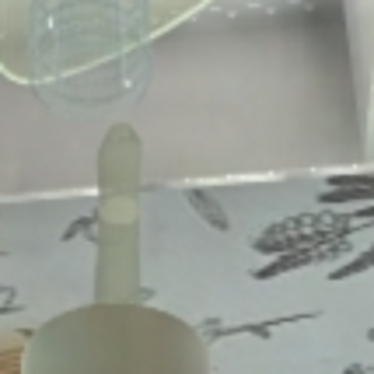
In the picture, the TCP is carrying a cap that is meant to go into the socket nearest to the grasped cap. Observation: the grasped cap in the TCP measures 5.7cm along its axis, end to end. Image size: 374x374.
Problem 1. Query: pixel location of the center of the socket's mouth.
[89, 79]
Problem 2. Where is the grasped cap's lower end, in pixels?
[119, 130]
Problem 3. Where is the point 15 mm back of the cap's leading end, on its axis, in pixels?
[118, 252]
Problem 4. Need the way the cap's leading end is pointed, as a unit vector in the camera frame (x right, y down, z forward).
[0.02, -0.73, 0.68]
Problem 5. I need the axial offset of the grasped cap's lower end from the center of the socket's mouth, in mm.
4
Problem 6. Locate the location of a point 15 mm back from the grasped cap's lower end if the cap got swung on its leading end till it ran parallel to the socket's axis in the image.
[122, 246]
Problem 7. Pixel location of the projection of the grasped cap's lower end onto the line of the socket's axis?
[89, 107]
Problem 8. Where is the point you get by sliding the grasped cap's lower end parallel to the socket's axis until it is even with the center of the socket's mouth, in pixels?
[119, 102]
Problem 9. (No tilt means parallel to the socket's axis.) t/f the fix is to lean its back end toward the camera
true
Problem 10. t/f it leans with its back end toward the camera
false
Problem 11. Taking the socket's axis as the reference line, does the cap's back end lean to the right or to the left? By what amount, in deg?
1 degree left
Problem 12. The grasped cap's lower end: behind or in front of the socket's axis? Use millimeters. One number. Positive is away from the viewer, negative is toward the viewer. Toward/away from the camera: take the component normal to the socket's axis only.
3
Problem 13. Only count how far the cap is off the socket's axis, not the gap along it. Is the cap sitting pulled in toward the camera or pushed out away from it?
Pushed out away from the camera, 3 mm.
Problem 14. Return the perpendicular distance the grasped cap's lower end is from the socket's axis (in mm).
4
